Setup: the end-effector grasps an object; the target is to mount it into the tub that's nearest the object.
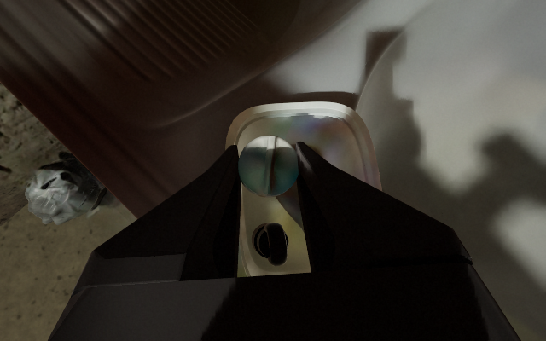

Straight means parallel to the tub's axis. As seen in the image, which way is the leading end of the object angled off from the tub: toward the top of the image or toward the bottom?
top
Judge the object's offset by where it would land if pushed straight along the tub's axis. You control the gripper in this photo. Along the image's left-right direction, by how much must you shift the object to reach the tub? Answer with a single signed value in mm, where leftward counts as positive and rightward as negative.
-27.0 mm
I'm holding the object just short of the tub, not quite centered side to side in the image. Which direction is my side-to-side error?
Leftward.
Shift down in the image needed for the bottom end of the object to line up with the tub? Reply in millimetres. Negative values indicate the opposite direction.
10.8
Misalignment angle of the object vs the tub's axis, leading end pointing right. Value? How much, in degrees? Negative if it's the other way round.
2.5
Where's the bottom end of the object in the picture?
[267, 167]
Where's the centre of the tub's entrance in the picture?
[308, 197]
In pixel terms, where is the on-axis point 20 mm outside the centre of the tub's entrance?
[319, 194]
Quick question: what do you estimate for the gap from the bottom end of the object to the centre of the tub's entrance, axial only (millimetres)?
28.0 mm
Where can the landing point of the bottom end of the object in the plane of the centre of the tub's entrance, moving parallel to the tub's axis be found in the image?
[261, 178]
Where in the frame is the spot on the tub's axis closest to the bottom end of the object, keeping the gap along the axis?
[324, 192]
